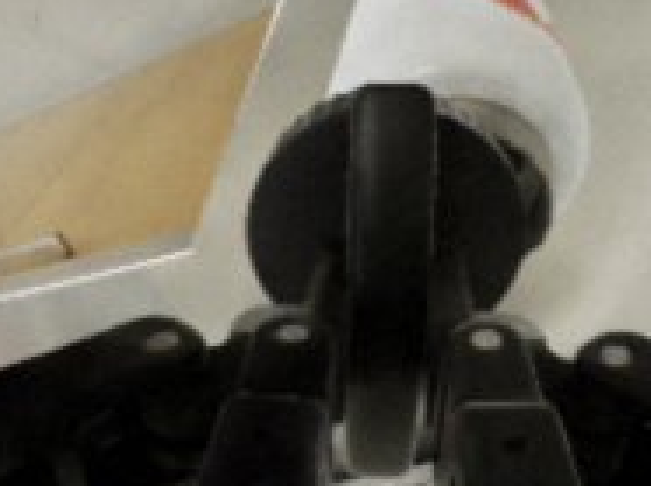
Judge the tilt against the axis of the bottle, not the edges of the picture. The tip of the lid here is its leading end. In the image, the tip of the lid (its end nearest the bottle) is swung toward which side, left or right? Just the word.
left
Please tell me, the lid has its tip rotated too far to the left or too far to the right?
Too far to the left.
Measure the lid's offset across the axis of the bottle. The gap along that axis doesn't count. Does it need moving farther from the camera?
Yes.
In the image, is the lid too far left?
Yes
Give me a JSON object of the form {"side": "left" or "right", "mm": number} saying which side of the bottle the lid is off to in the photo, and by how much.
{"side": "left", "mm": 19}
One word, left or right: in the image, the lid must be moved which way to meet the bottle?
right
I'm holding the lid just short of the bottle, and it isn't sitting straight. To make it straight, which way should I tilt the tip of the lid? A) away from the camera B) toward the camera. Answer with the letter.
B
